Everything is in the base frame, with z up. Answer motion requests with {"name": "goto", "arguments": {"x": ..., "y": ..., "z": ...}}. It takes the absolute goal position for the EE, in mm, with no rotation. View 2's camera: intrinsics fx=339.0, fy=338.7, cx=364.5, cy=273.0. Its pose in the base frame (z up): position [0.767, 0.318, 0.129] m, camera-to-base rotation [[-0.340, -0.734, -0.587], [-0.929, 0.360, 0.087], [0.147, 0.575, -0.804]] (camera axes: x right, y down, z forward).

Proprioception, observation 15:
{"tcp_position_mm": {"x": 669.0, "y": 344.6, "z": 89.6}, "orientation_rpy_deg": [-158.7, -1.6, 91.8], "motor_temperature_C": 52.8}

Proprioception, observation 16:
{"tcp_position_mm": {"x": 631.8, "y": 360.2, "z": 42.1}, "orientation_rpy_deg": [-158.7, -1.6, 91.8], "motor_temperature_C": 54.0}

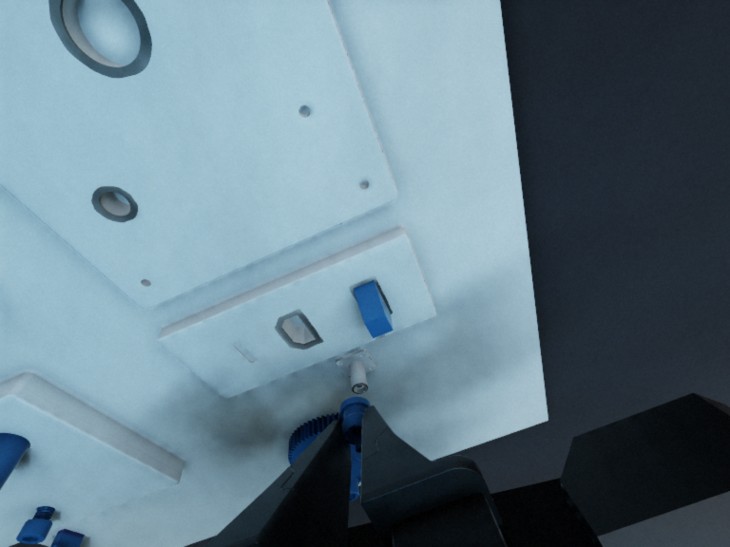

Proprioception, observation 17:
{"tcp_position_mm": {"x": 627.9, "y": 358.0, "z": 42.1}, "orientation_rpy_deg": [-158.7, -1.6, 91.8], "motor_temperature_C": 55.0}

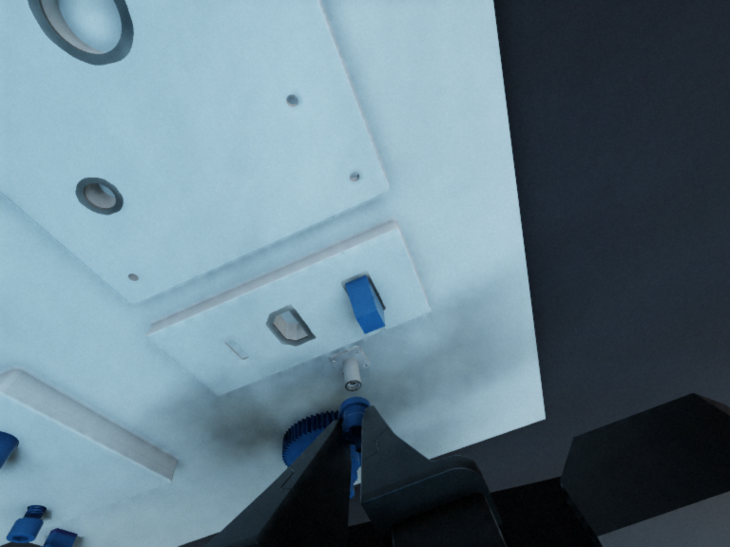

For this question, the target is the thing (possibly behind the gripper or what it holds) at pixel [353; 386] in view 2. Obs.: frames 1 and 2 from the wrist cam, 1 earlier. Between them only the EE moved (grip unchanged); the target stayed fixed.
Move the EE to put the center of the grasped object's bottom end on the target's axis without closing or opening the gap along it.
{"name": "goto", "arguments": {"x": 627.3, "y": 357.5, "z": 42.1}}

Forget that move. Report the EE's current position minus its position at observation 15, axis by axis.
{"x": -41.1, "y": 13.4, "z": -47.5}

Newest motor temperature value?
55.0 C

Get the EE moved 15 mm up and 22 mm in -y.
{"name": "goto", "arguments": {"x": 627.9, "y": 336.0, "z": 57.1}}
